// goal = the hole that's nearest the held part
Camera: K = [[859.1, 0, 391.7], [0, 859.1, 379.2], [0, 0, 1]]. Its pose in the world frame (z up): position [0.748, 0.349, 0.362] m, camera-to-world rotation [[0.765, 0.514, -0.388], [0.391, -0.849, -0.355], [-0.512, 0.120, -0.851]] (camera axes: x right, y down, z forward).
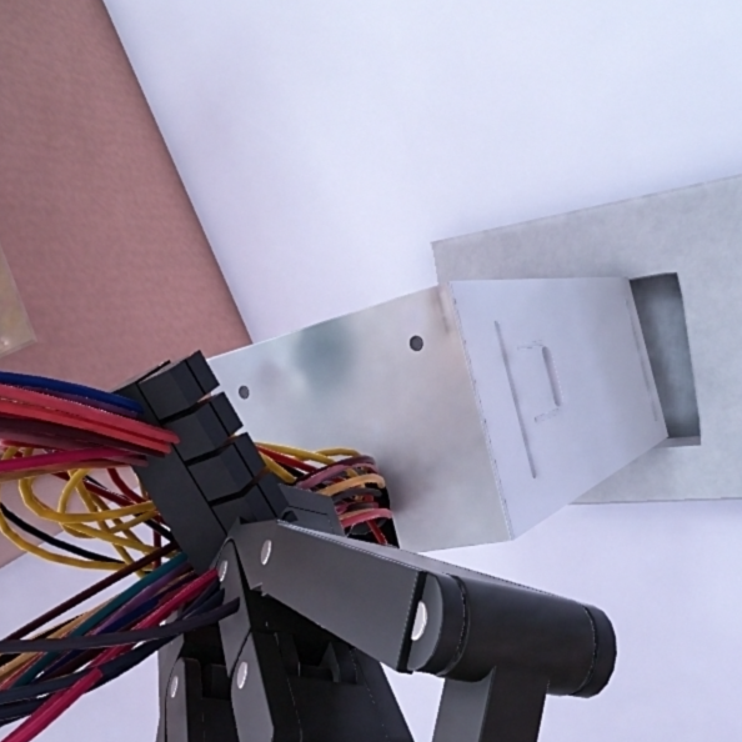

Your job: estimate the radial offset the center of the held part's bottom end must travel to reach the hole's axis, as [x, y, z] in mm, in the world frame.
[9.3, 9.5, 0.0]
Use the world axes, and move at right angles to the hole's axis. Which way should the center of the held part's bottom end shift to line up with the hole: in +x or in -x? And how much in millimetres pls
+x, 9.3 mm
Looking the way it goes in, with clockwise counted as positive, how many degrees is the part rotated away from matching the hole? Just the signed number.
-6
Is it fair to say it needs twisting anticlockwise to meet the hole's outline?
No
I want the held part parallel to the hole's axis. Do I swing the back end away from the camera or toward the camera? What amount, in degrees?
0 deg
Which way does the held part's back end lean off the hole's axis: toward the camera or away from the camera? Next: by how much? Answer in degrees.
0 deg
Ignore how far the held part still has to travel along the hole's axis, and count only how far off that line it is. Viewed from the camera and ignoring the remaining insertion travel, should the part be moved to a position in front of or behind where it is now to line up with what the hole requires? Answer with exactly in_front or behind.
in_front
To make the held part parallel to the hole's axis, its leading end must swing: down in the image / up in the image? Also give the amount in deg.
Up, 1 deg
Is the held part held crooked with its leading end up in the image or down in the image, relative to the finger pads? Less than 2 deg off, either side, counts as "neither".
Up
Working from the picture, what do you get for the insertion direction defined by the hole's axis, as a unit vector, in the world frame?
[0.00, 0.00, -1.00]
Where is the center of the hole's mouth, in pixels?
(580, 371)
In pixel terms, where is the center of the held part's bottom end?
(549, 379)
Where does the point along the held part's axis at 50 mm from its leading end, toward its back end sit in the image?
(499, 394)
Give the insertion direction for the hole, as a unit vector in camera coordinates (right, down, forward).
[0.51, -0.12, 0.85]
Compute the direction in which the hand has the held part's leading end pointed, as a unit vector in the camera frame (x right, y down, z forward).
[0.52, -0.11, 0.85]
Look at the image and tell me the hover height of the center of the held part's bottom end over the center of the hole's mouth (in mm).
1.2 mm
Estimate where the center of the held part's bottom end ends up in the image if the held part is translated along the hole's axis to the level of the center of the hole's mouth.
(550, 379)
